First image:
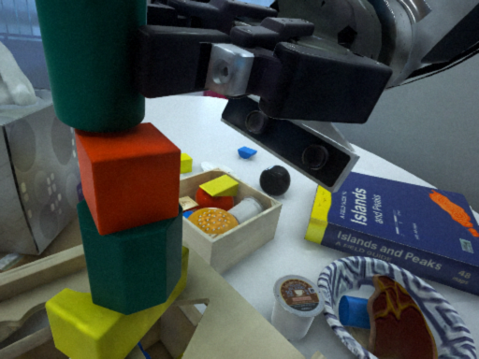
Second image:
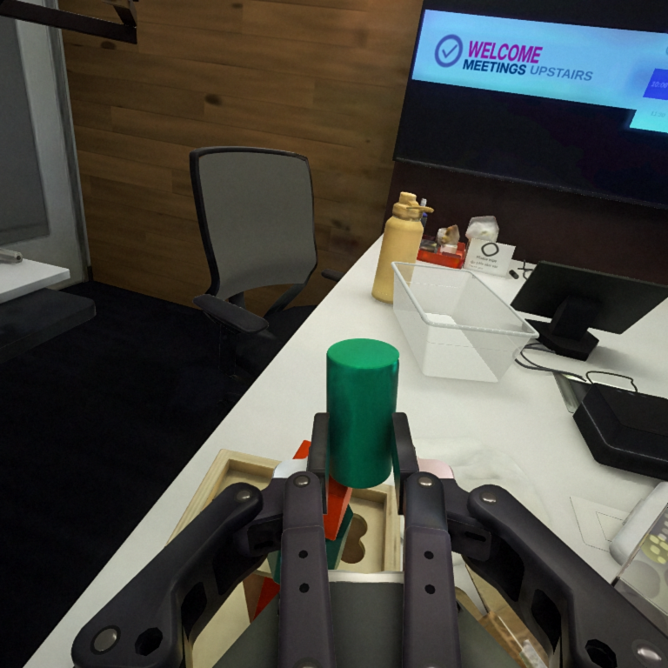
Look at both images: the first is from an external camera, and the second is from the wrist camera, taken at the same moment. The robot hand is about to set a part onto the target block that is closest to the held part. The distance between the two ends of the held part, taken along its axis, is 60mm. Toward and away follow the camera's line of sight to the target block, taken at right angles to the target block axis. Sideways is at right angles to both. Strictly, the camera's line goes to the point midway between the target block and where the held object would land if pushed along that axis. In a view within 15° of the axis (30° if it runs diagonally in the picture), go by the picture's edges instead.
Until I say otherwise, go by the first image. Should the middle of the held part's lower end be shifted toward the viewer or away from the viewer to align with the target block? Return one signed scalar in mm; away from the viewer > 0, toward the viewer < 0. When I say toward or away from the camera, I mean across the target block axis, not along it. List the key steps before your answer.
The first image: lower end at (102, 113), target block at (126, 137)
The second image: lower end at (359, 466), target block at (322, 466)
Let g be the gap along the axis, d the offset away from the first image's camera, and s the offset to the right in the first image
s ≈ -7.6 mm
In the first image it looks 8.7 mm out along the axis: 0.93 g + 0.36 d + 0.01 s = 8.7
In the second image it looks 17.1 mm across the axis (right is positive): 0.91 d - 0.42 s = 17.1
Solving: g = 3.5 mm, d = 15.3 mm
Final answer: -15.3

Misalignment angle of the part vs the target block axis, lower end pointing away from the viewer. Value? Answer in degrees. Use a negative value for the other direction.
9

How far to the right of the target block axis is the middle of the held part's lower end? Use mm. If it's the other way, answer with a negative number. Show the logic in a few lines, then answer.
Lower end at (102, 113), target block at (126, 137)
Gap along the axis ≈ 3.5 mm
Pushed straight on, it lands at (103, 122)
Its miss has a component of 22.3 px to the left
Scale that way ≈ 2.95 px/mm
Offset = 22.3 / 2.95 = 7.6 mm
Final answer: -7.6
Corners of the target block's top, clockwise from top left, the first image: (72, 125), (150, 121), (182, 149), (91, 160)
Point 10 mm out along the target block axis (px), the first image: (125, 109)
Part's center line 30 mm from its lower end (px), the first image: (95, 27)
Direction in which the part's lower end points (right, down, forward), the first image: [-0.20, 0.79, 0.58]
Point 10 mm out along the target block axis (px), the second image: (325, 450)
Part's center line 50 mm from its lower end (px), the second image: (362, 372)
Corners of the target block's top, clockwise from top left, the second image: (303, 437), (359, 456), (344, 499), (281, 476)
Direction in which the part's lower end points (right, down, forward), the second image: [0.00, 0.92, 0.38]
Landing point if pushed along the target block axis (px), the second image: (357, 472)

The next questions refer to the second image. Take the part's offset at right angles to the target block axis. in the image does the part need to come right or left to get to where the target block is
left

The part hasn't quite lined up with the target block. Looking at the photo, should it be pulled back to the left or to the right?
It should be pulled back to the left.
